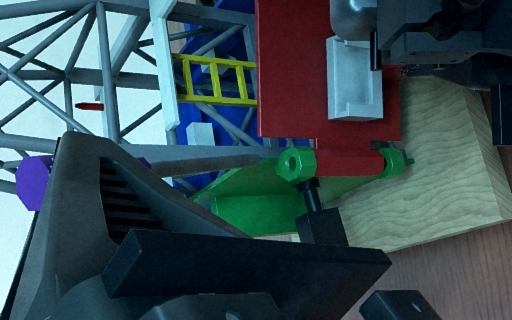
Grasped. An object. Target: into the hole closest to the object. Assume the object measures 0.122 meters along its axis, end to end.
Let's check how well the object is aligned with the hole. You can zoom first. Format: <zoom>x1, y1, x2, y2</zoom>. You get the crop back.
<zoom>220, 90, 360, 230</zoom>
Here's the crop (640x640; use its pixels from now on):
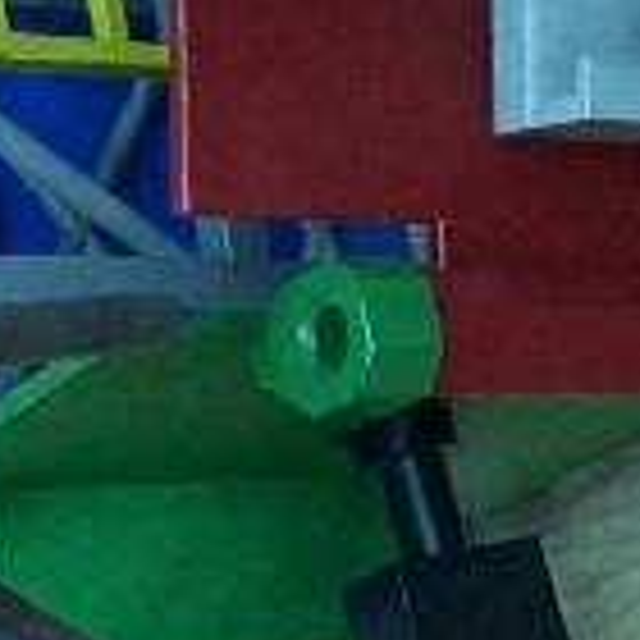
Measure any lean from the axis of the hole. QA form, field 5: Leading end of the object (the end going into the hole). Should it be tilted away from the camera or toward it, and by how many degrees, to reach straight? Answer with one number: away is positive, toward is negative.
-27°
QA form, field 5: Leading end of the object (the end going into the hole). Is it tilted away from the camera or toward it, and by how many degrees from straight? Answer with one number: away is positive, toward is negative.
27°
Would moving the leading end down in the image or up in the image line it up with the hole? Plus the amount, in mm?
Down, 2.3 mm
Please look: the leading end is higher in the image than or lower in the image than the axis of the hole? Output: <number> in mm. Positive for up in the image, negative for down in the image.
+2.3
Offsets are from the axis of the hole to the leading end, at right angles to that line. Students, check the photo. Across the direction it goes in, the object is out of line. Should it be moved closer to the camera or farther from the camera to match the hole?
Farther
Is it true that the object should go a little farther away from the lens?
Yes
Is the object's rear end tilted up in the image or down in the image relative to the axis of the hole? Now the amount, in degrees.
Down, 3°
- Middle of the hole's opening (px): (323, 337)
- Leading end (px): (185, 315)
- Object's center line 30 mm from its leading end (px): (21, 333)
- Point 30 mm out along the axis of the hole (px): (84, 337)
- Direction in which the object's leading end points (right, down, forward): [0.52, -0.06, 0.85]
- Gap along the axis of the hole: 19.8 mm
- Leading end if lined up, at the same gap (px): (169, 337)
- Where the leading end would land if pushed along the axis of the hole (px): (340, 315)
